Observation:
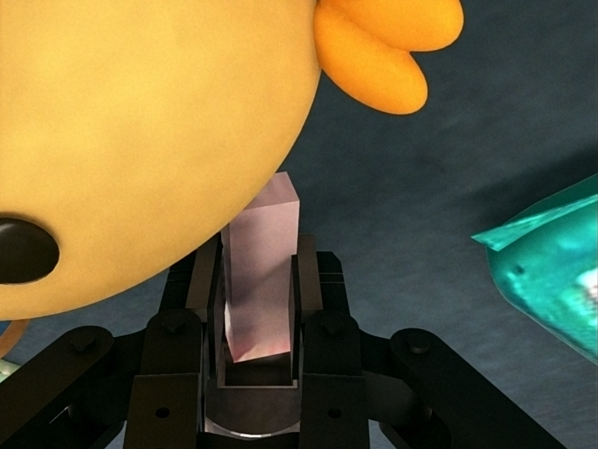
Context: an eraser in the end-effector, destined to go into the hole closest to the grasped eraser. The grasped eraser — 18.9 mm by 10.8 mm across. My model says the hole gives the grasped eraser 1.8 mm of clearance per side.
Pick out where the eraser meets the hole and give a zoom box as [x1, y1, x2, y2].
[120, 169, 400, 449]
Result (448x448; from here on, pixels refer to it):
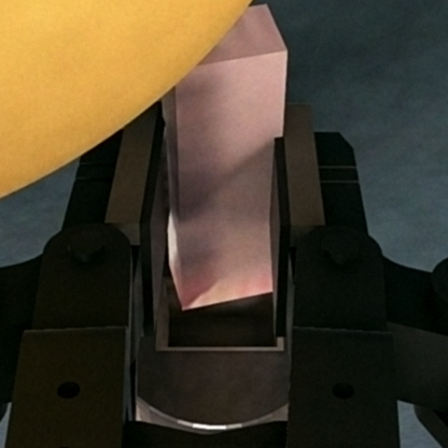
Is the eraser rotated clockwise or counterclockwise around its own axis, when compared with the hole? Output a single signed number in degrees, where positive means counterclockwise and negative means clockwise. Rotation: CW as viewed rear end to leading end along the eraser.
16.2
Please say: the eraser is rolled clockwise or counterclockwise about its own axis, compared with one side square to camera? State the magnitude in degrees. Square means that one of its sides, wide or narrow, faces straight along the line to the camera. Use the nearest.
counterclockwise, 15.8°
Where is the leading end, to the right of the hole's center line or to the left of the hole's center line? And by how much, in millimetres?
right, 0.6 mm
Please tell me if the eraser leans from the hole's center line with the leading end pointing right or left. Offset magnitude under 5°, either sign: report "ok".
ok
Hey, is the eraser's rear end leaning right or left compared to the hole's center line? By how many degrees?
right, 1.4°
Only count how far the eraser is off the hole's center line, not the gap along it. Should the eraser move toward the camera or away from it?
toward
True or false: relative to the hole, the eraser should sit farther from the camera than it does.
False
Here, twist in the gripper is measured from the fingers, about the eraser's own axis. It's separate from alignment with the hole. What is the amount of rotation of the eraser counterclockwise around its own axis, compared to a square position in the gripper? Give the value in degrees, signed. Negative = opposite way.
16.2
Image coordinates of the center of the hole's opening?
(220, 312)
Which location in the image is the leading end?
(222, 279)
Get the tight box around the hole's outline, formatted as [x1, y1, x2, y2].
[160, 279, 277, 347]
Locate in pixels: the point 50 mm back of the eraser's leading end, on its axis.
(224, 109)
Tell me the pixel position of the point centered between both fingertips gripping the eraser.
(219, 168)
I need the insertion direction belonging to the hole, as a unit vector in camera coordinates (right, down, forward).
[-0.04, 0.62, 0.78]
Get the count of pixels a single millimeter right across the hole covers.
5.1
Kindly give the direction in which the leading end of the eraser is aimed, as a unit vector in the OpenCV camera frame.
[-0.05, 0.69, 0.72]
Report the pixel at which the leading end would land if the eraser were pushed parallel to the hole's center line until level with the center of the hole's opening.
(222, 285)
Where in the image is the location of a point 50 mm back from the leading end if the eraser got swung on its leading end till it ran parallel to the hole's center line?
(217, 130)
